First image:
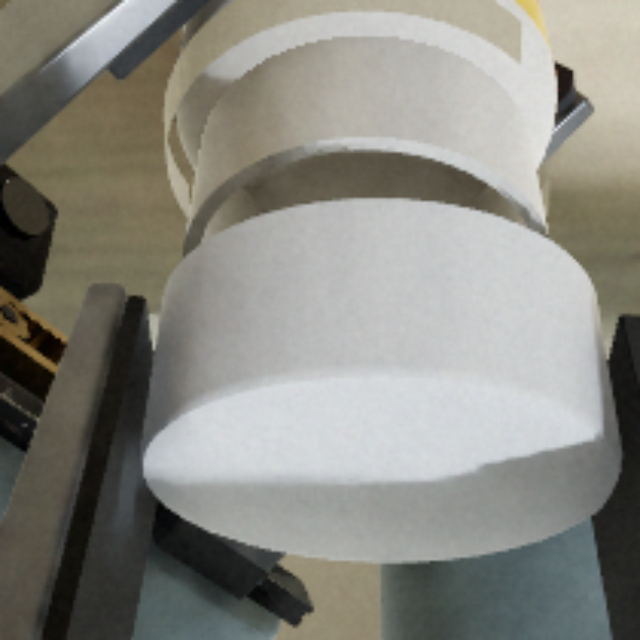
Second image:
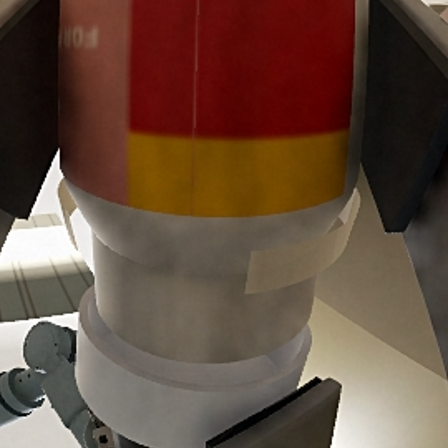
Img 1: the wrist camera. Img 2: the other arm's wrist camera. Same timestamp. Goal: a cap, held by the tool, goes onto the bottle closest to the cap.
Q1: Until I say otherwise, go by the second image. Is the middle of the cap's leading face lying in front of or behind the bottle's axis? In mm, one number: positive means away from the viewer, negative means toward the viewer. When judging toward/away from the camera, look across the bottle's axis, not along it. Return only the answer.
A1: 1
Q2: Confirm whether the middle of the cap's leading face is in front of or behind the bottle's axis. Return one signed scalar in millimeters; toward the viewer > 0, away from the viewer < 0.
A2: -1
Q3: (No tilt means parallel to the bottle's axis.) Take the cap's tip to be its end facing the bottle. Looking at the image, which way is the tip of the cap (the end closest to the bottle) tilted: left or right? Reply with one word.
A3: right
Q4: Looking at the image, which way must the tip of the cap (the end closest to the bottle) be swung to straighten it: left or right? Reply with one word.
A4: left
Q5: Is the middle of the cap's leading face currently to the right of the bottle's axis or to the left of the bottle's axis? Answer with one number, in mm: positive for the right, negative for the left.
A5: -2
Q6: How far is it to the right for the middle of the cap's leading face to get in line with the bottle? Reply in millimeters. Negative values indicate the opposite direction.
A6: 2
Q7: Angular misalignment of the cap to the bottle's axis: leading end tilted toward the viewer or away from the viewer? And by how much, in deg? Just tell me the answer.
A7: 5 degrees away
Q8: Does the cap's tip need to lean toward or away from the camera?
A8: It needs to lean toward the camera.
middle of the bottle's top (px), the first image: (365, 272)
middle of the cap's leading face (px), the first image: (377, 323)
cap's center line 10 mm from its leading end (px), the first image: (378, 401)
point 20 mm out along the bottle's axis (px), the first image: (366, 413)
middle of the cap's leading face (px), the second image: (196, 316)
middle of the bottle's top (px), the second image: (204, 294)
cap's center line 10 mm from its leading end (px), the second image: (190, 350)
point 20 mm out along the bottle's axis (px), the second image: (201, 359)
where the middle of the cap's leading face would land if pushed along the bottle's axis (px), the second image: (197, 292)
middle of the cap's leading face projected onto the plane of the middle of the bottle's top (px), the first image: (377, 277)
